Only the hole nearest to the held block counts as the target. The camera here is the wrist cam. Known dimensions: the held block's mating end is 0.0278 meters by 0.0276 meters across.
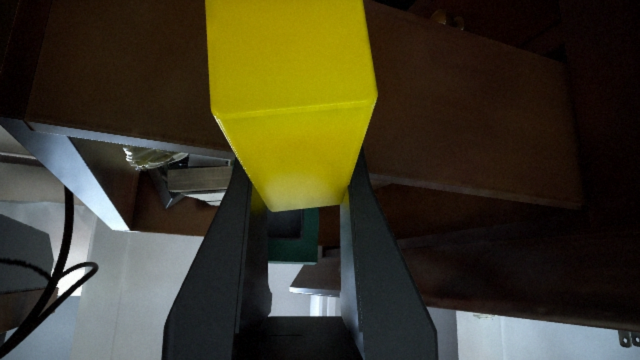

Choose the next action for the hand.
Swing the held block's tail end 3° right, pivoting on its leading end. Roll it 8° clockwise, as seen from its tail end. Shift the held block 11.8 mm left and 0.6 mm down in the image. Then guide it straight in.

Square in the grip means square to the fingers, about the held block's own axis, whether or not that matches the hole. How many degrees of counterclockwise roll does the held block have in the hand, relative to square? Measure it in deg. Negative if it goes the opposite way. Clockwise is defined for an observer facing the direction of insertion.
+7

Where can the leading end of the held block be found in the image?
[302, 172]

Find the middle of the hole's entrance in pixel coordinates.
[276, 212]

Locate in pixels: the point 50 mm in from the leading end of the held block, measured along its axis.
[297, 116]

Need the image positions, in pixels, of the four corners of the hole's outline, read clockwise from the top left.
[253, 186], [303, 188], [301, 238], [249, 236]

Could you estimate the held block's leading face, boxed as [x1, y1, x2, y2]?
[261, 132, 344, 213]

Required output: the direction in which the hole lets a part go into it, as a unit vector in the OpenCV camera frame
[-0.08, 0.24, 0.97]

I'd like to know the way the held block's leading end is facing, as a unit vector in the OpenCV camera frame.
[-0.02, 0.25, 0.97]

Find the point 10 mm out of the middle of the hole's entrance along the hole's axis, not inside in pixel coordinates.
[276, 209]

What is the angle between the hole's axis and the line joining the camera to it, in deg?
10°

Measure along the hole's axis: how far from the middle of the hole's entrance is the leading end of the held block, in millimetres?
Hard to tell from nearly end-on: probably 78 to 102 mm. A side view would help.

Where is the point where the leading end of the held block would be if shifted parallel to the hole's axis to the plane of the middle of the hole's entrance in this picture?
[297, 211]

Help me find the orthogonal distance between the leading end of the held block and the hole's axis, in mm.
11.9 mm
